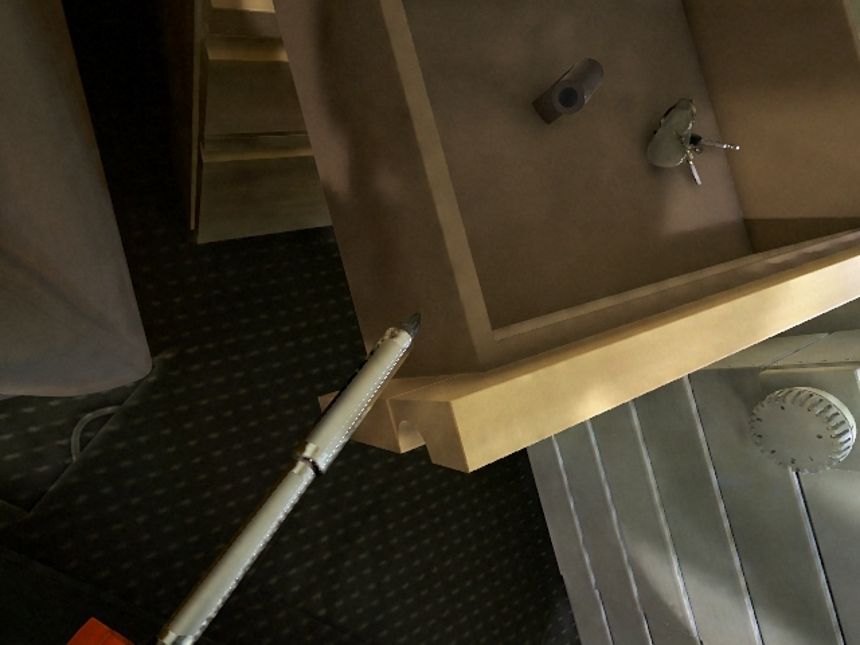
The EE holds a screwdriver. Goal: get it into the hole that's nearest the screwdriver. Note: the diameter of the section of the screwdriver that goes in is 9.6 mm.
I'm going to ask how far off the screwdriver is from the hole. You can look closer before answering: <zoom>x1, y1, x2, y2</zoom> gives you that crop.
<zoom>230, 20, 680, 470</zoom>
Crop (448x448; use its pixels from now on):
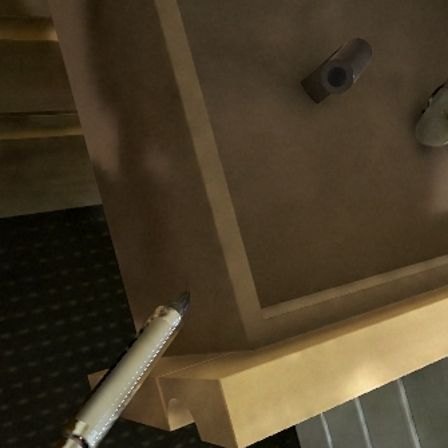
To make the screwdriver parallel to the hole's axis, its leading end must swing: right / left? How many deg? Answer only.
right, 3°
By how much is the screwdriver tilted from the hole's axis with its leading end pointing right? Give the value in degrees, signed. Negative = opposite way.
-3
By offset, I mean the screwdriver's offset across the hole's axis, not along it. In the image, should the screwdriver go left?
Yes
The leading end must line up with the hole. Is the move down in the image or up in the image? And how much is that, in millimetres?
up, 9.2 mm
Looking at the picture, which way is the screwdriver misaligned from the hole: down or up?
Down
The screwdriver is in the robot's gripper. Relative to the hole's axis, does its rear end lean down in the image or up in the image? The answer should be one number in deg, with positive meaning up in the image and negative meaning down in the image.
3
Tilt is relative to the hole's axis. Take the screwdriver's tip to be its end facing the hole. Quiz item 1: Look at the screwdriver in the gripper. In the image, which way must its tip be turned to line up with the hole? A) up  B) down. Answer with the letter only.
A
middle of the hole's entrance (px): [336, 77]
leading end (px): [188, 292]
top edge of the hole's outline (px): [339, 66]
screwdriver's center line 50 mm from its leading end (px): [99, 411]
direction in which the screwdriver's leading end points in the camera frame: [0.44, -0.62, 0.65]
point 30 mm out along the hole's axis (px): [316, 100]
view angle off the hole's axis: 25°
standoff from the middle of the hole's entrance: 160.5 mm
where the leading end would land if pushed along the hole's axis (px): [342, 97]
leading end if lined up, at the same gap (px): [174, 266]
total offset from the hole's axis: 10.4 mm
